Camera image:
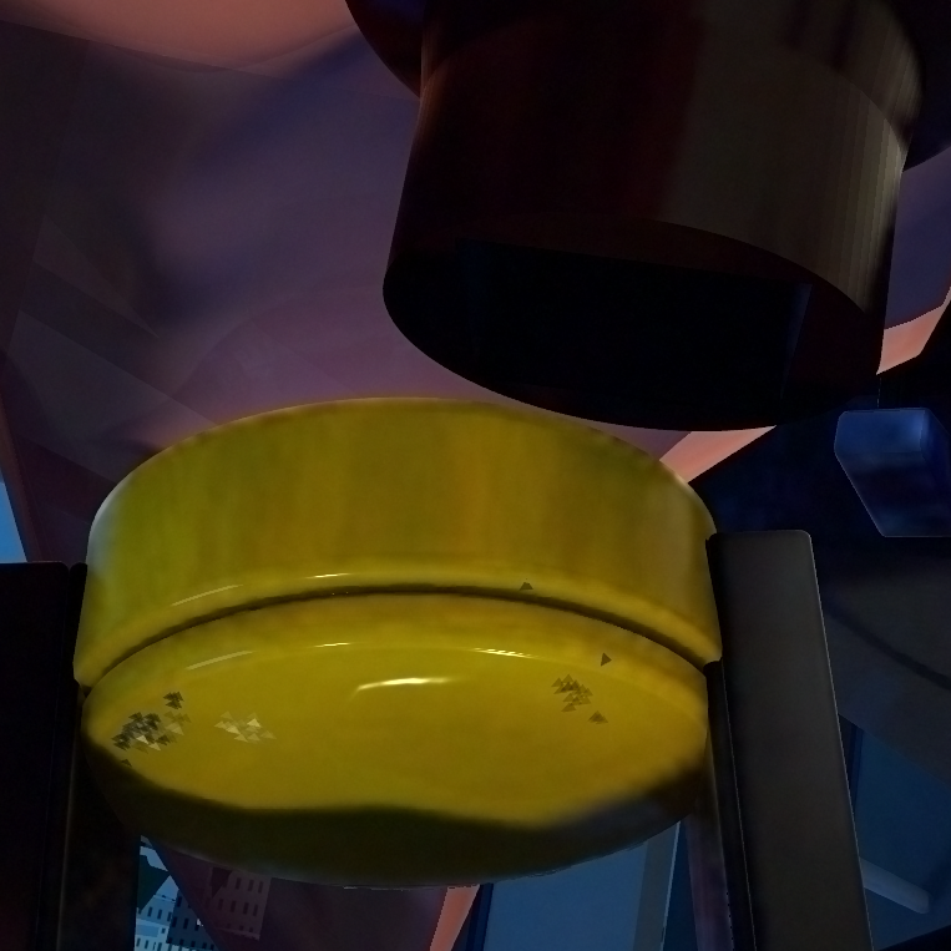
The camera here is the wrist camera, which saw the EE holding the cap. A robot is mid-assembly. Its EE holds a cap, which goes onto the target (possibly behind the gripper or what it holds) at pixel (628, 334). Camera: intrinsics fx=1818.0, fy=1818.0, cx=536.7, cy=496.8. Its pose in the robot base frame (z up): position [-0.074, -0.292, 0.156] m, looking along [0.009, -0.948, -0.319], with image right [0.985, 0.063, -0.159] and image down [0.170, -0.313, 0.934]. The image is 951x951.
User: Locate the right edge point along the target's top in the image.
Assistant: x=876, y=378

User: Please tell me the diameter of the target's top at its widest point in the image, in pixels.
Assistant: 503 px

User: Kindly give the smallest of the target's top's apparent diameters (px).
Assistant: 208 px

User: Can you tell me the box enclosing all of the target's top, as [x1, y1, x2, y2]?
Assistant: [384, 210, 882, 431]

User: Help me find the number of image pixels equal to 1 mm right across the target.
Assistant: 15.7

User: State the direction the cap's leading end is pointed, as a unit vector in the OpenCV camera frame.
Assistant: [-0.03, -0.86, 0.51]

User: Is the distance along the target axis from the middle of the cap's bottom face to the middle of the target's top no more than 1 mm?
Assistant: No

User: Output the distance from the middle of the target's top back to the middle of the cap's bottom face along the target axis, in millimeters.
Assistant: 15.8 mm

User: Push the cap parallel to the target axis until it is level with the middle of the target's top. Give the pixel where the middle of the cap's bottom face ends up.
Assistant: x=449, y=348

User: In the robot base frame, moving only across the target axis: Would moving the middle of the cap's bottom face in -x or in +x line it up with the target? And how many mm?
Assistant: +x, 11.4 mm

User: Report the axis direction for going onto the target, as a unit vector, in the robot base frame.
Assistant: [0.00, 0.00, -1.00]

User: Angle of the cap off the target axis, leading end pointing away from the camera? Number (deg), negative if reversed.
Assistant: 13

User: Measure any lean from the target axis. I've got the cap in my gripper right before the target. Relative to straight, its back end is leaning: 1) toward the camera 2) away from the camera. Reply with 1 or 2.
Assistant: 1

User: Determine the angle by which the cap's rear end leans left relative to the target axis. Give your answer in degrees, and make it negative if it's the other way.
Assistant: -10

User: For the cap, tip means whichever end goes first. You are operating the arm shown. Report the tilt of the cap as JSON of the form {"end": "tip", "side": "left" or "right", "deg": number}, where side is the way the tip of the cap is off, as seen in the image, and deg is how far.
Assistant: {"end": "tip", "side": "left", "deg": 10}

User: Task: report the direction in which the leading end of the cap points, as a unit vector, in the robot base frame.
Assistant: [-0.17, -0.22, -0.96]

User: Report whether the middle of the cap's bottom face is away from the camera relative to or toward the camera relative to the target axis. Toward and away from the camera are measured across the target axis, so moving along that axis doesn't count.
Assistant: Away

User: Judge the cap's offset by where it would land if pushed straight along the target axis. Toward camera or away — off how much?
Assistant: 7.3 mm away from the camera.

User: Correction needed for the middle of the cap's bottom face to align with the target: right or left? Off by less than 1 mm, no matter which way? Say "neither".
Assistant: Right

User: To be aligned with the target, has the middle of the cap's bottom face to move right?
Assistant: Yes

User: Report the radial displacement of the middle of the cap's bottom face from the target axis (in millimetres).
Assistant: 13.5 mm
